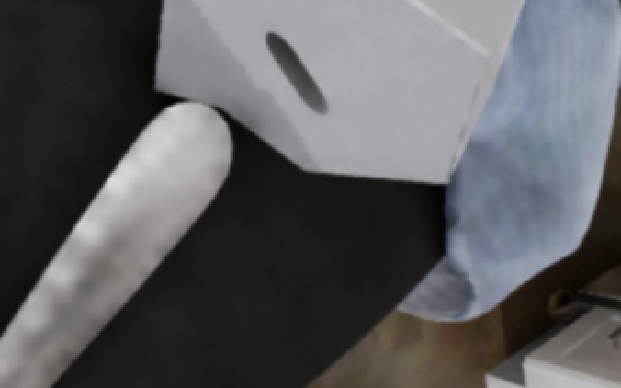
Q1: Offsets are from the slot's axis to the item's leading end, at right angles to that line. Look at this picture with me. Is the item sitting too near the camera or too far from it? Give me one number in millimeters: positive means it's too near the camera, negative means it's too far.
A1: -9.2 mm

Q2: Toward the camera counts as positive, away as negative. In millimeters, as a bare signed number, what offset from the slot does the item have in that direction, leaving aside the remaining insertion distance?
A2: -9.2

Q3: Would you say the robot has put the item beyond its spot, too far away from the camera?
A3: Yes

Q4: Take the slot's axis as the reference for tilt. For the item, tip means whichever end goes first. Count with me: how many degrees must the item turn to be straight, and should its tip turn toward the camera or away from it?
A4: 7 degrees, away from the camera.

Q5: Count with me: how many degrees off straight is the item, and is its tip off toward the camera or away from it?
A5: 7 degrees, toward the camera.

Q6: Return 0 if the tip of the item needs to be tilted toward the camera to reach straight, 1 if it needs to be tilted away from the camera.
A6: 1

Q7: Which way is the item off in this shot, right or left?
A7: It's off to the left.

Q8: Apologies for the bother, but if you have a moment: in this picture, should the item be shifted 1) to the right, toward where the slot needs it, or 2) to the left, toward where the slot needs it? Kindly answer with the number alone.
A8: 1
